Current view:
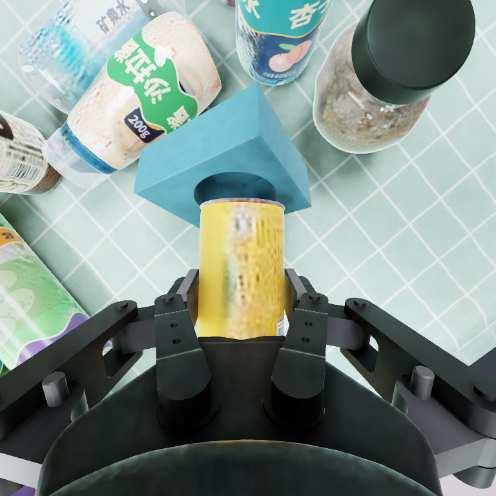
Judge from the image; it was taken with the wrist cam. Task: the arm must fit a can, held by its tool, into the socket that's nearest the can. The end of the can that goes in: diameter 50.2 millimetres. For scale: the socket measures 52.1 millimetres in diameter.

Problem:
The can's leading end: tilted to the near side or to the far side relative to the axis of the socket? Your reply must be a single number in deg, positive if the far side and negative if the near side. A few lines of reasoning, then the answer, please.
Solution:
If it were straight, the can would be seen about 60° from end-on
It's seen about 79° from end-on
Its rear end leans 79 - 60 = 19° to the far side, so its leading end points to the near side
=> -19
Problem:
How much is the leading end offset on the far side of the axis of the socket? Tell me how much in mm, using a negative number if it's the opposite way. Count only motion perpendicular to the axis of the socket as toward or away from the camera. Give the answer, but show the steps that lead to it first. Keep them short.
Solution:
Leading end at (242, 207), socket at (235, 198)
Gap along the axis ≈ 10.2 mm
Pushed straight in, it lands at (242, 192)
Its miss has a component of 5.5 px to the near side
Scale that way ≈ 0.89 px/mm
Offset = 5.5 / 0.89 = 6.2 mm
=> -6.2
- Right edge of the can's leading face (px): (284, 207)
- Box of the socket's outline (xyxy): [193, 171, 276, 217]
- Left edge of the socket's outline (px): (194, 197)
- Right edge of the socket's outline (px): (276, 198)
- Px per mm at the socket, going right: 1.6
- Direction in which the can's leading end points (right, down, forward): [0.01, -1.00, 0.03]
